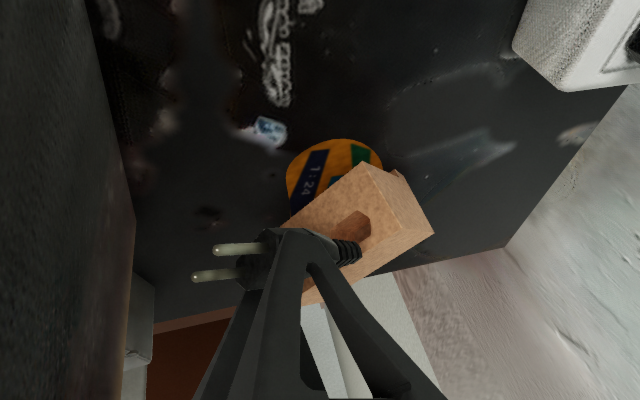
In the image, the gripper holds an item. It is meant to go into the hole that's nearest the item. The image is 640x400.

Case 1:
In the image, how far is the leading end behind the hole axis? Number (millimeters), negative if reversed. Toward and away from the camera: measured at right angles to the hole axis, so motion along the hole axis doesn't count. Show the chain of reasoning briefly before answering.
Leading end at [354, 252], hole at [349, 232]
Gap along the axis ≈ 1.6 mm
Pushed straight in, it lands at [355, 252]
Its miss has a component of 6.7 px toward the viewer
Scale that way ≈ 1.74 px/mm
Offset = 6.7 / 1.74 = 3.9 mm
Answer: -3.9
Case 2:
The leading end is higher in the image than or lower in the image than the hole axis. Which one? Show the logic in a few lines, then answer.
Leading end at [354, 252], hole at [349, 232]
Gap along the axis ≈ 1.6 mm
Pushed straight in, it lands at [355, 252]
Its miss has a component of 19.9 px toward the bottom of the picture
Scale that way ≈ 1.99 px/mm
Offset = 19.9 / 1.99 = 10.0 mm
Answer: lower
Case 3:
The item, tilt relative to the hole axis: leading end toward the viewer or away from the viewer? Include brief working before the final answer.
If it were straight, the item would be seen about 28° from end-on
It's seen about 41° from end-on
Its back end leans 41 - 28 = 13° away from the viewer, so its leading end points toward the viewer
Answer: toward
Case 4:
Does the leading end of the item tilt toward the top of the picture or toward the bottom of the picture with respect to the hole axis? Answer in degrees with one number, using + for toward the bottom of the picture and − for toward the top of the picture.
-4
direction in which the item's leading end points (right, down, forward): [0.72, 0.05, 0.69]
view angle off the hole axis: 29 degrees
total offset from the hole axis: 10.7 mm
